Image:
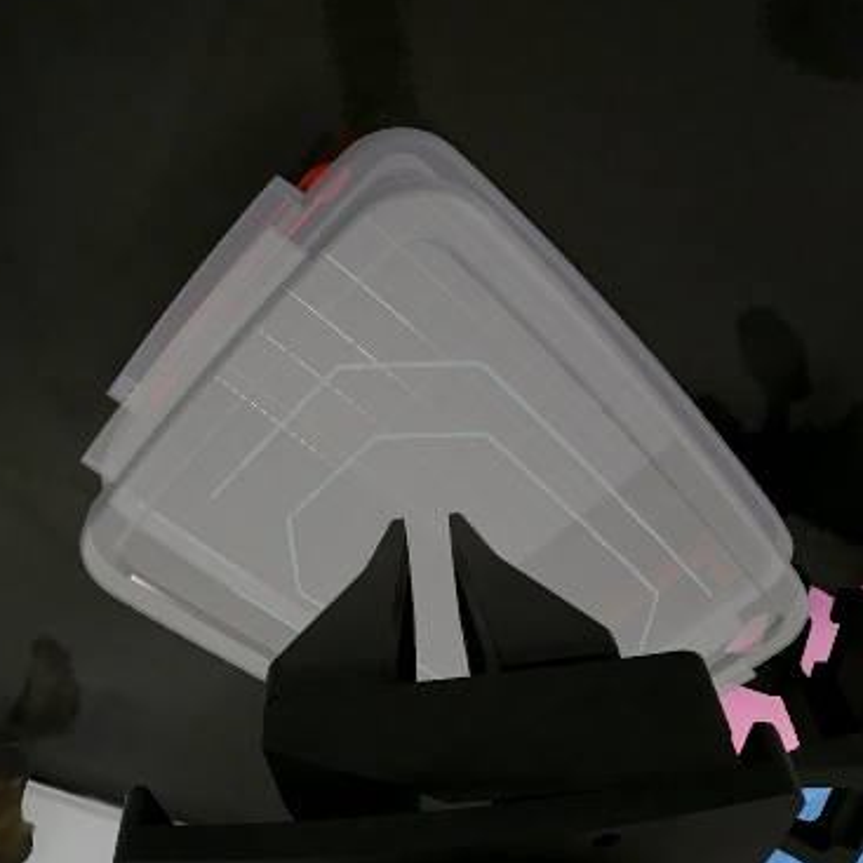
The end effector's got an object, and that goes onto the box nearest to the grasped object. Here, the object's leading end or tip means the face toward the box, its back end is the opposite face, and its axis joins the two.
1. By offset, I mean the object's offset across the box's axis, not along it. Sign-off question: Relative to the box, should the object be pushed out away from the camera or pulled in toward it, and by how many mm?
In toward the camera, 11 mm

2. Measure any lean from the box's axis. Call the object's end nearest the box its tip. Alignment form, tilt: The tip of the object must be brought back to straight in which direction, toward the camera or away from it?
The tip must be brought back 4° away from the camera.

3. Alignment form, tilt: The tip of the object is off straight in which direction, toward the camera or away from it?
The tip is off straight by 4° toward the camera.

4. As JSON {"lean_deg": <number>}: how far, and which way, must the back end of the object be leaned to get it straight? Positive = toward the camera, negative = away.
{"lean_deg": 4}
